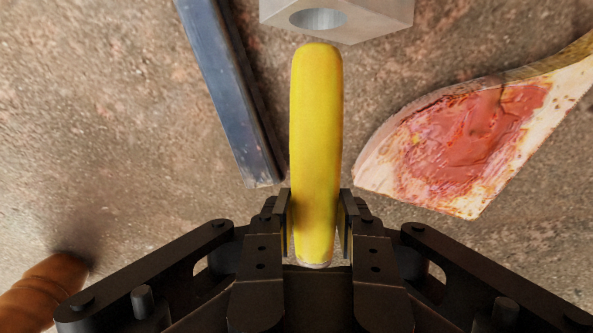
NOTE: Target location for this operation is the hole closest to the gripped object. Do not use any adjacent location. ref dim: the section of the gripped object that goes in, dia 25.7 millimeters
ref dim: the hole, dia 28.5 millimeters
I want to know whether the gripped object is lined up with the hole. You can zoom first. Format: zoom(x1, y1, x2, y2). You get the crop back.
zoom(110, 0, 400, 290)
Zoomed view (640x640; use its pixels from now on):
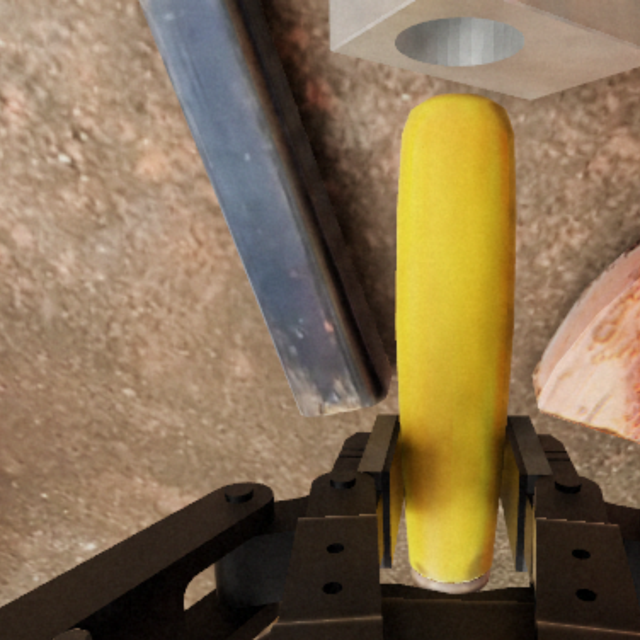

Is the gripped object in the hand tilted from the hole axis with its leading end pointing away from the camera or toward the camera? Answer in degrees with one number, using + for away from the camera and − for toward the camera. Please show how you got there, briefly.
If it were straight, the gripped object would be seen about 75° from end-on
It's seen about 78° from end-on
Its rear end leans 78 - 75 = 3° away from the camera, so its leading end points toward the camera
Answer: -3

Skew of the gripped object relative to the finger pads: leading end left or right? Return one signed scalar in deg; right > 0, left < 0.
0
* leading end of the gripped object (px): x=458, y=98
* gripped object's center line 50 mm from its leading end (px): x=454, y=324
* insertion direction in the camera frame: [0.01, -0.99, -0.15]
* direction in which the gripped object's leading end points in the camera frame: [0.00, -0.98, -0.21]
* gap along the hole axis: 12.0 mm
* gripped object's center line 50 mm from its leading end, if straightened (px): x=452, y=325
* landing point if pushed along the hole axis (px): x=459, y=40
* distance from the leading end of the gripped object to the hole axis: 2.4 mm
